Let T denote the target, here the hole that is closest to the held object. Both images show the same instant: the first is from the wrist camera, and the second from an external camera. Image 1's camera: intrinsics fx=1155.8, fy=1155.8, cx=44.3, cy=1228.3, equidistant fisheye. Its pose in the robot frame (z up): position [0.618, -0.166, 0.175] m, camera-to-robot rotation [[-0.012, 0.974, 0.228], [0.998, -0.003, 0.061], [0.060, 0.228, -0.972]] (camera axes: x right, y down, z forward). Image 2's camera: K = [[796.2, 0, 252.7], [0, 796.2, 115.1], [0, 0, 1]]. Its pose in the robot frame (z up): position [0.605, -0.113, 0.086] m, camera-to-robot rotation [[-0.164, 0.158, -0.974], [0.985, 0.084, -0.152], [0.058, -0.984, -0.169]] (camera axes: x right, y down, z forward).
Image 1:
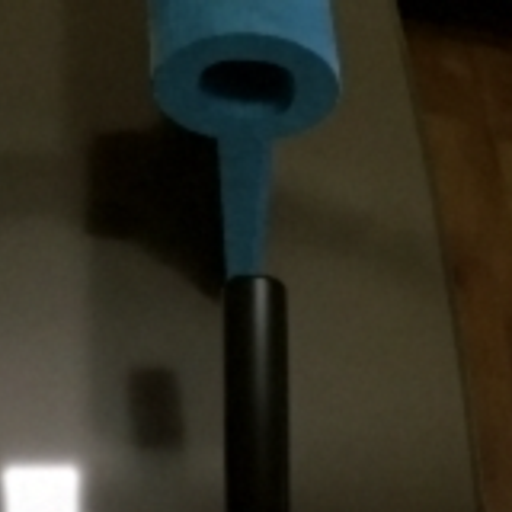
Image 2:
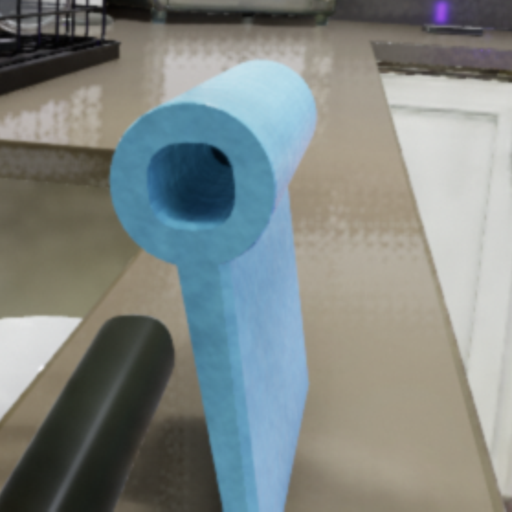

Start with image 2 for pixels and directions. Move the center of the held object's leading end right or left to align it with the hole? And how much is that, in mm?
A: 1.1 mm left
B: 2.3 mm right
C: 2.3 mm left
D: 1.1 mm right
A

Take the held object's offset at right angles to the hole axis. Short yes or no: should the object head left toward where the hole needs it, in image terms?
Yes

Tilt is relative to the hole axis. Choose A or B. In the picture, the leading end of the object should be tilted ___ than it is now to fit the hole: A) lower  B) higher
A

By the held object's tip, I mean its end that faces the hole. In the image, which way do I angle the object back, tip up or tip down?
Tip down

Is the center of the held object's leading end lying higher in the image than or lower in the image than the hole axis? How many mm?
9.7 mm lower
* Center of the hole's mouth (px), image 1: (246, 89)
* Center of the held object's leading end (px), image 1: (253, 282)
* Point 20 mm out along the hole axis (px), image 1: (255, 201)
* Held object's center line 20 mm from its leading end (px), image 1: (256, 423)
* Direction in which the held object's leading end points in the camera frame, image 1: [0.00, -0.93, -0.36]
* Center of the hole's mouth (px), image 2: (190, 186)
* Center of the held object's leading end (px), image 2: (140, 341)
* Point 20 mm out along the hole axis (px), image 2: (146, 231)
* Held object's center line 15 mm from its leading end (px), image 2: (89, 441)
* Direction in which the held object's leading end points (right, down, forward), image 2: [0.16, -0.29, 0.94]
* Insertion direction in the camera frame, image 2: [0.16, -0.16, 0.97]
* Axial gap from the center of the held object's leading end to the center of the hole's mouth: 26.2 mm
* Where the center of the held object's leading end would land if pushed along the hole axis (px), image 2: (199, 256)
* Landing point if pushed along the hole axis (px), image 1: (244, 134)

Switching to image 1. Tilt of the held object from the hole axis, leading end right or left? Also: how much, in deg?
1.1° right

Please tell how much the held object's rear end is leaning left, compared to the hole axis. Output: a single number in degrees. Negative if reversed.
1.1
